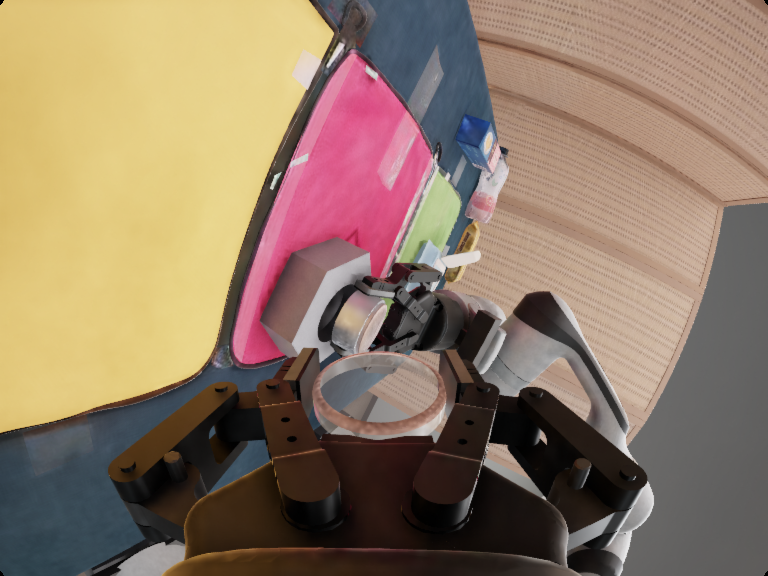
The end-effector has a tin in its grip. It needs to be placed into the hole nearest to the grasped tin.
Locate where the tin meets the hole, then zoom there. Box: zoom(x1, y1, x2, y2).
zoom(280, 260, 390, 370)
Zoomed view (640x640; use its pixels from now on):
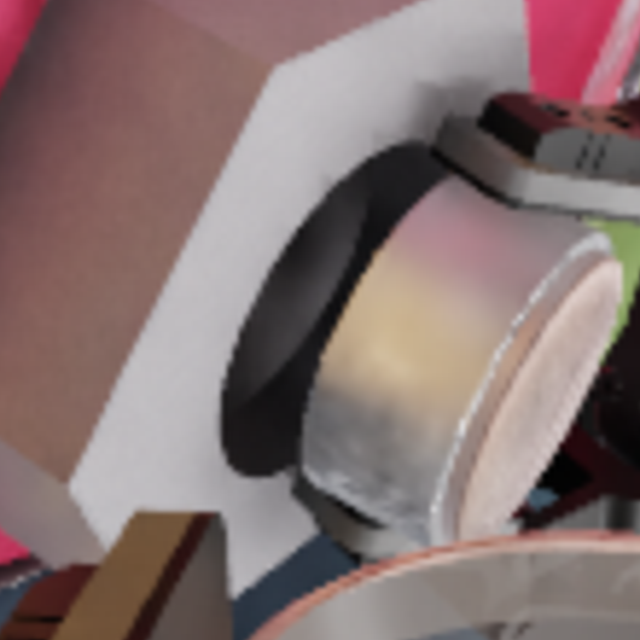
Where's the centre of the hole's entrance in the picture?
[340, 312]
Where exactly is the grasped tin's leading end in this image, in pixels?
[397, 328]
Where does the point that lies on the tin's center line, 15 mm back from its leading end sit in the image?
[475, 369]
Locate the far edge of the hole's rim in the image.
[400, 347]
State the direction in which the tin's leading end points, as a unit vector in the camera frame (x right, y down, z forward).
[-0.87, -0.43, 0.24]
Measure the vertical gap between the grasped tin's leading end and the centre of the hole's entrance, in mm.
10 mm
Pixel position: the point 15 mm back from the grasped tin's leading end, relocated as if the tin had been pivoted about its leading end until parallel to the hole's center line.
[471, 371]
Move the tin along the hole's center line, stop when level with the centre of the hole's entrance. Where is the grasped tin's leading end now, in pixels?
[349, 300]
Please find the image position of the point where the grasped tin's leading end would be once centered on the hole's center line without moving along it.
[387, 340]
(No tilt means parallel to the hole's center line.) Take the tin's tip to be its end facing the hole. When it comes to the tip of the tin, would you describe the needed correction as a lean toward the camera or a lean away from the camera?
Away
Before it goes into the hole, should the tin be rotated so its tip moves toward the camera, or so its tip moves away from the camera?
It should be rotated so its tip moves away from the camera.
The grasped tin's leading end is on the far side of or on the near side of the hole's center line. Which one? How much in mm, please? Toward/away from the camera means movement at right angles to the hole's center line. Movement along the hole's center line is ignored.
Unclear from this view: somewhere between 7 mm to the near side and 3 mm to the far side. A closer look or another angle would help.
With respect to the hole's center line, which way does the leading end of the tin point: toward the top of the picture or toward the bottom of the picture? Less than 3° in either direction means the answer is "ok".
ok
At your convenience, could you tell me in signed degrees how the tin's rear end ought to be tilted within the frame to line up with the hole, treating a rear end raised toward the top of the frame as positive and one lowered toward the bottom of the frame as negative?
-2.1°
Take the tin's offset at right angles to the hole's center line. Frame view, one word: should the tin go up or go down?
down
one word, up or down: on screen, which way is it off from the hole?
up
